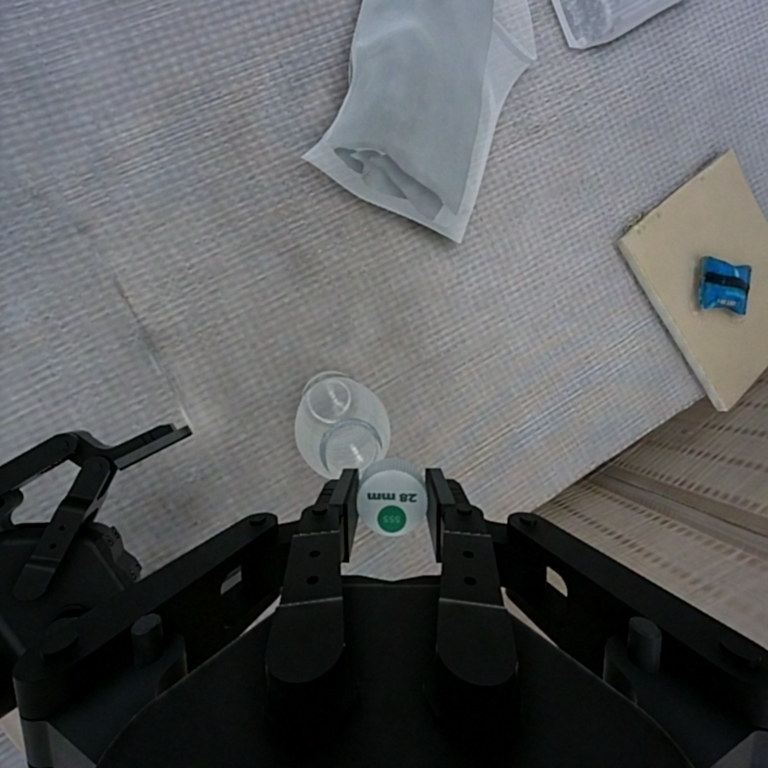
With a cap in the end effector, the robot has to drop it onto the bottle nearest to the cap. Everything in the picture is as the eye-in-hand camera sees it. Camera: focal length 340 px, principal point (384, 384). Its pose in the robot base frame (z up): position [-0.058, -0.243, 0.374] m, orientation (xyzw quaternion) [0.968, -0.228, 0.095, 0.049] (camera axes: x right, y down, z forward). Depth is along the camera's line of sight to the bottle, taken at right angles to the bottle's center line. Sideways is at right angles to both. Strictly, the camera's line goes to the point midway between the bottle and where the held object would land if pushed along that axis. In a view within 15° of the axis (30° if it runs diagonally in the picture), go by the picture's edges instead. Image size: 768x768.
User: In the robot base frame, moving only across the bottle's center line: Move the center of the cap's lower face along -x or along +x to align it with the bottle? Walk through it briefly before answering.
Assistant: Move right ≈ -7.5 mm, along [1.00, 0.04, 0.00]
Move farther from the camera ≈ -20.2 mm, along [0.04, -1.00, 0.00]
x: -7.5 × 1.0 + -20.2 × 0.04 = -8.3 mm
Answer: -x
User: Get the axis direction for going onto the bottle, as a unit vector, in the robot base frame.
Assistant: [0.00, 0.00, -1.00]
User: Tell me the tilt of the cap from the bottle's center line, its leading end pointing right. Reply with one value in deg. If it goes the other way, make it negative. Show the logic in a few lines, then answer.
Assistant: Leading end at (392, 490)
10 mm back along its center line: (392, 499)
If it were straight, that would be at (397, 498)
The difference has a component of 5.3 px left
At about 2.35 px/mm, that's 5.3 / 2.35 = 2.3 mm
Its back end leans asin(2.3 / 10) = 13° that way, so its leading end points right
Answer: 13
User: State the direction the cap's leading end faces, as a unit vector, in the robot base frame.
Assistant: [0.23, -0.05, -0.97]
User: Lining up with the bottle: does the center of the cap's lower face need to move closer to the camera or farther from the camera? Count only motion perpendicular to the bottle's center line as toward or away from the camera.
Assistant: Closer
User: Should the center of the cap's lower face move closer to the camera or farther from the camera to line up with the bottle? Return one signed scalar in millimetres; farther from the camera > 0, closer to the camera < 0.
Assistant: -20.2
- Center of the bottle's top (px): (355, 458)
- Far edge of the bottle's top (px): (368, 481)
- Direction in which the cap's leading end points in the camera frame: [0.02, -0.11, 0.99]
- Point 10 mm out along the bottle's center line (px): (357, 464)
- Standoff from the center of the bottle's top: 5.7 mm
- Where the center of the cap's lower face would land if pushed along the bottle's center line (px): (389, 485)
